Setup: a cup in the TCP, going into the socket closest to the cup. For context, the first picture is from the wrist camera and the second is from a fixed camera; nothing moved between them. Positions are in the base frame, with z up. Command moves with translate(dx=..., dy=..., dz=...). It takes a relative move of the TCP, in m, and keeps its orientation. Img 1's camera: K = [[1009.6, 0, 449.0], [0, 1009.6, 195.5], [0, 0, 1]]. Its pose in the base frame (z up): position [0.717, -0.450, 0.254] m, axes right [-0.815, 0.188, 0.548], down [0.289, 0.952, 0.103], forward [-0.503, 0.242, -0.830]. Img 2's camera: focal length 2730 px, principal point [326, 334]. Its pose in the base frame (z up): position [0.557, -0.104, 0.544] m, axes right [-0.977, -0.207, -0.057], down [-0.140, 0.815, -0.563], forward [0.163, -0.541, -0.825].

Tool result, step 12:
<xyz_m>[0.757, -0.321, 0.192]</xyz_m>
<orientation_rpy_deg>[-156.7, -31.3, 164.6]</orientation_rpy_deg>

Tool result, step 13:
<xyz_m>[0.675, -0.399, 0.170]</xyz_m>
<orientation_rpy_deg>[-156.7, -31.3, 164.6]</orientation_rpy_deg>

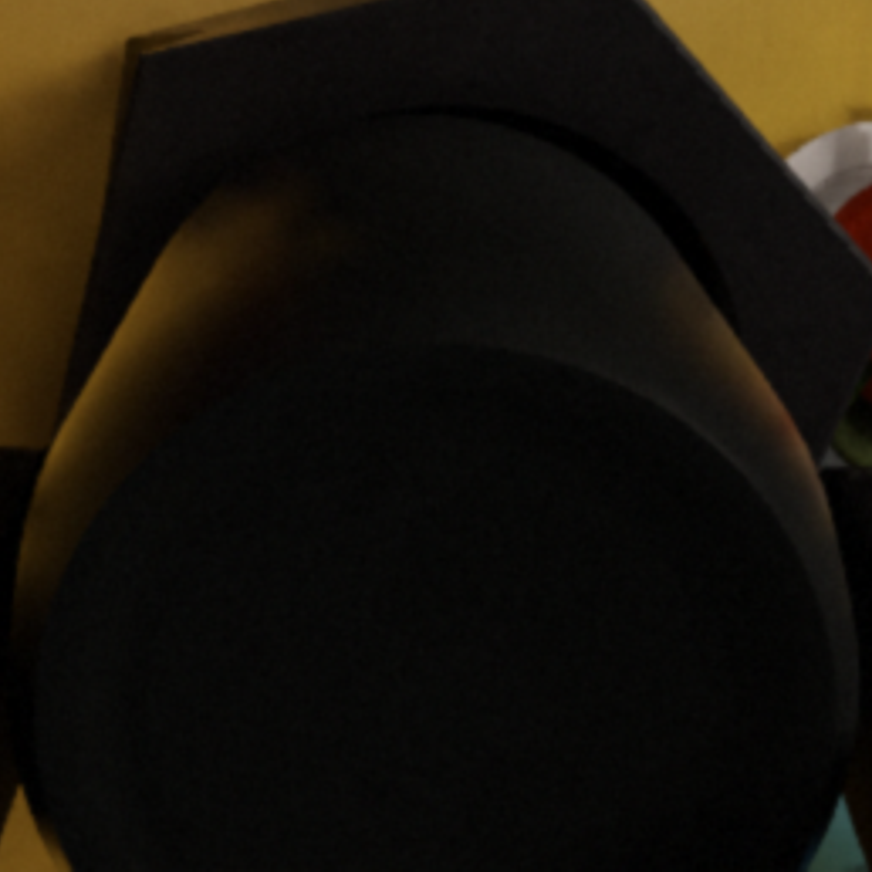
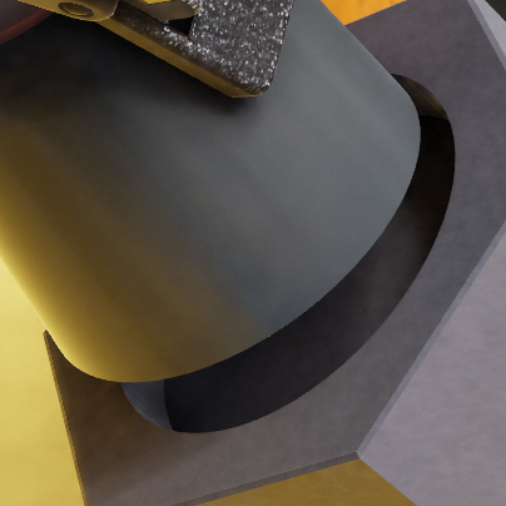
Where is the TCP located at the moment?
[0.675, -0.399, 0.170]
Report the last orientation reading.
[-156.7, -31.3, 164.6]
